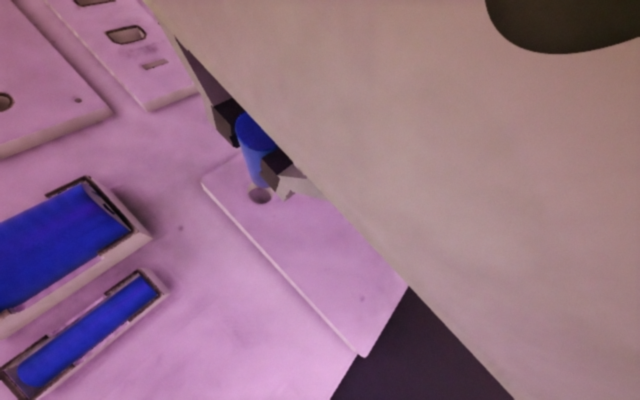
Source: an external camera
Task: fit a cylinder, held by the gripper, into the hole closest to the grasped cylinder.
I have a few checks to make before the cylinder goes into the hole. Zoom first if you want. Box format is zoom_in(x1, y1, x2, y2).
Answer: zoom_in(200, 80, 340, 220)
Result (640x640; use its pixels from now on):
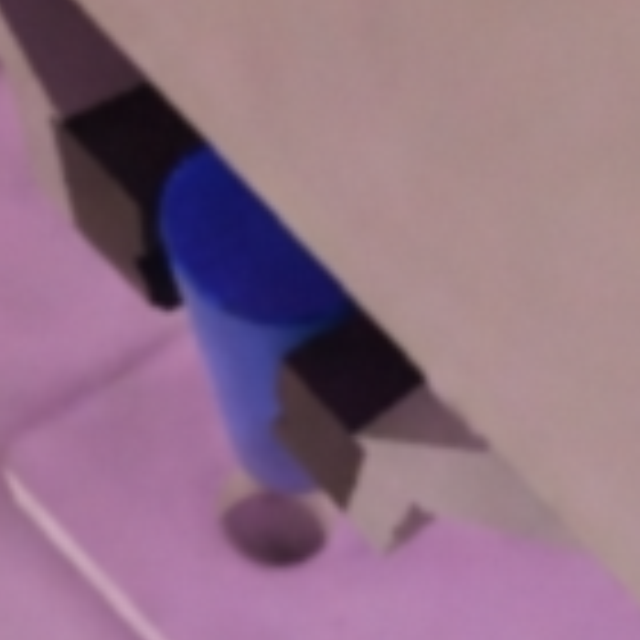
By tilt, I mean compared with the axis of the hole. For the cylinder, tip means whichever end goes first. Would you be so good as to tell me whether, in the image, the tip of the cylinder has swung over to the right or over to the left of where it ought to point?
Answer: It has swung 5.6° over to the right.
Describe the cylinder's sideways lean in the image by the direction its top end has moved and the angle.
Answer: Left, 5.6°
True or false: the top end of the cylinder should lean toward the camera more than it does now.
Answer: False
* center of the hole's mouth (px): (278, 510)
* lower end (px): (296, 431)
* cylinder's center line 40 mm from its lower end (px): (279, 278)
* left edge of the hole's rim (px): (218, 498)
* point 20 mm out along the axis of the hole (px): (290, 454)
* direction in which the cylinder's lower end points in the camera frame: [-0.21, 0.20, 0.96]
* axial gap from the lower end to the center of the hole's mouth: 26.0 mm
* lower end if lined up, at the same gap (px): (294, 433)
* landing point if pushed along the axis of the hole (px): (280, 508)
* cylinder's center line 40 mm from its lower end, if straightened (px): (340, 228)
